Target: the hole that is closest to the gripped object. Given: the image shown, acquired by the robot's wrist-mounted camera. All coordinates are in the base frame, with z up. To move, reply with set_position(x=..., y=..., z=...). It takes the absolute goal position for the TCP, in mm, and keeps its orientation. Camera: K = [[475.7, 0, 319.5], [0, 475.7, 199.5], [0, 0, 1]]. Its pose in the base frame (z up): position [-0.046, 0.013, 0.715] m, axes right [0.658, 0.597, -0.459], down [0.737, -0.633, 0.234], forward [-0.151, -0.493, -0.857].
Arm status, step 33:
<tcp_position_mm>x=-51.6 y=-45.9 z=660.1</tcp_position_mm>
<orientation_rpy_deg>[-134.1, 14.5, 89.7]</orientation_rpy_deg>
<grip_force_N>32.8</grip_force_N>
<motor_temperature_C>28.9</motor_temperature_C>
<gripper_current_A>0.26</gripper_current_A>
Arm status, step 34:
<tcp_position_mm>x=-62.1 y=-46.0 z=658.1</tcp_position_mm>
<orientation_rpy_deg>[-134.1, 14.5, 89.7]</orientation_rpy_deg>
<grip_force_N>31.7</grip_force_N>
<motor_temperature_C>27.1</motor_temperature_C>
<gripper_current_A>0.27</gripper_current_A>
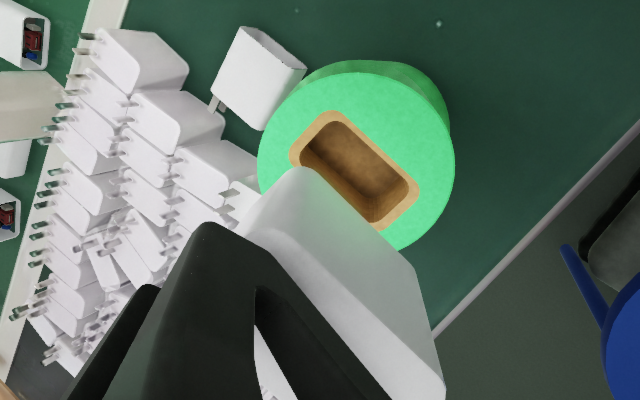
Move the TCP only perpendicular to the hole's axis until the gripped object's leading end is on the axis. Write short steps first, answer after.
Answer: Now at x=-62.1 y=-46.0 z=658.1
Move by x=10.9 y=-5.7 z=-3.4
x: -62.1 + 10.9 = -51.2
y: -46.0 - 5.7 = -51.7
z: 658.1 - 3.4 = 654.7
Answer: set_position(x=-51.2, y=-51.7, z=654.7)
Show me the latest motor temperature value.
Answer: 27.1 C
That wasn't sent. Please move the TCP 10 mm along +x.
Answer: set_position(x=-52.1, y=-46.0, z=658.1)
